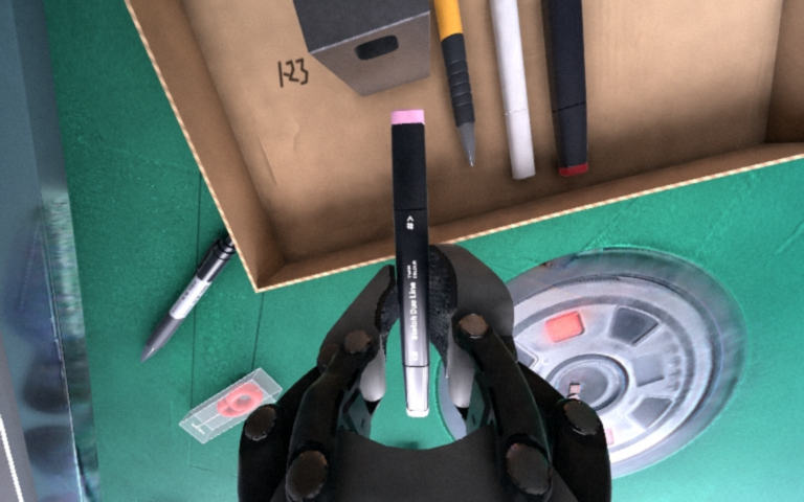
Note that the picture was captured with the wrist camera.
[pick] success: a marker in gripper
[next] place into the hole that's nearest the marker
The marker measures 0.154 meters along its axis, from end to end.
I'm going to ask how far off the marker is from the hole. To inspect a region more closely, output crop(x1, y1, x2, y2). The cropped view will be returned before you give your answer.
crop(290, 0, 600, 310)
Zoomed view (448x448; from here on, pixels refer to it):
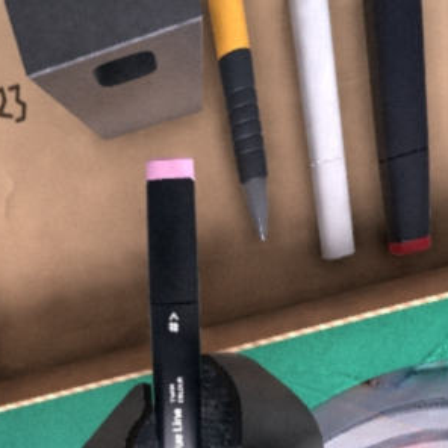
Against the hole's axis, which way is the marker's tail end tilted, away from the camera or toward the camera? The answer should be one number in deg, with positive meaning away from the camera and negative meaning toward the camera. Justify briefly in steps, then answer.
If it were straight, the marker would be seen about 82° from end-on
It's seen about 83° from end-on
Its tail end leans 83 - 82 = 1° away from the camera, so its leading end points toward the camera
=> 1
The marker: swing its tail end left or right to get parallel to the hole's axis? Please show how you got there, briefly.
Leading end at [169, 159]
50 mm back along its center line: [176, 340]
If it were straight, that would be at [207, 336]
The difference has a component of 31.6 px left
At about 3.27 px/mm, that's 31.6 / 3.27 = 9.7 mm
Its tail end leans asin(9.7 / 50) = 11° that way, so its leading end points right
=> right
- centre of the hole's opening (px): [125, 70]
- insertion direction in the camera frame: [-0.24, -0.92, -0.31]
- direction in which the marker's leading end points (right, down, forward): [-0.05, -0.94, -0.34]
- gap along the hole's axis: 22.2 mm
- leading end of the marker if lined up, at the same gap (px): [147, 165]
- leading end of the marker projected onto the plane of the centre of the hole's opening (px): [149, 63]
